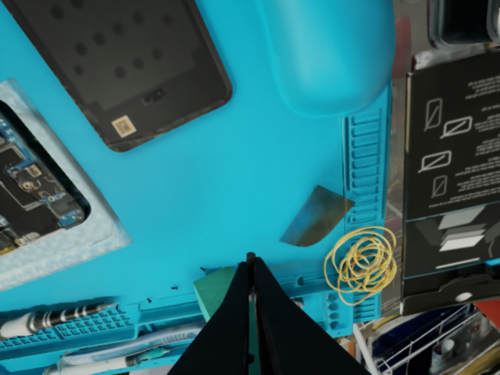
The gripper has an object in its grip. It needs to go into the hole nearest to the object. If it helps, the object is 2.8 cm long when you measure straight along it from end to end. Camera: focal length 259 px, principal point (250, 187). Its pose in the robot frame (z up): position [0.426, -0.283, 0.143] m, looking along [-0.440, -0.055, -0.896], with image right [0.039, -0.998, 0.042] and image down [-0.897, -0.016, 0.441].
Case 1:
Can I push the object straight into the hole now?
Not yet. Swing the object's rear end 7° left, pivoting on its leading end. Shift the object 5.3 mm left and 5.3 mm toward the camera. Then guide it straight in.

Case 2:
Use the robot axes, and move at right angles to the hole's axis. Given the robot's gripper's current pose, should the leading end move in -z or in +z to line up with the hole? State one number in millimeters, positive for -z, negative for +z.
-5.9

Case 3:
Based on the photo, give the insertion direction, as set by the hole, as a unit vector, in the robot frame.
[-0.99, -0.15, 0.00]

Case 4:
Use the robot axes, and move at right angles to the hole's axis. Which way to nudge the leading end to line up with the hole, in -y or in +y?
+y

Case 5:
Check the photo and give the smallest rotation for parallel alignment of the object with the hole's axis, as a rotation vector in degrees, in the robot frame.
[0, 0, 7]

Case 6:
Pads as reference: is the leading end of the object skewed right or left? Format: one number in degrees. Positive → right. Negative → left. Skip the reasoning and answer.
-1

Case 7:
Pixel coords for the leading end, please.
(250, 301)

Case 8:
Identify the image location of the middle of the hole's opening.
(249, 358)

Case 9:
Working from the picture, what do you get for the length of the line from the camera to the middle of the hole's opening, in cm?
15.4 cm

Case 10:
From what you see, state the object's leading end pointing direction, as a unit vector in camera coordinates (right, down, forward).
[-0.01, 0.89, 0.45]

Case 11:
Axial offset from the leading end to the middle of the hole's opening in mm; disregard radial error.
32.9 mm

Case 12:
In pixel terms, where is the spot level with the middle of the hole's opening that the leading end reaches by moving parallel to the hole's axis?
(257, 345)
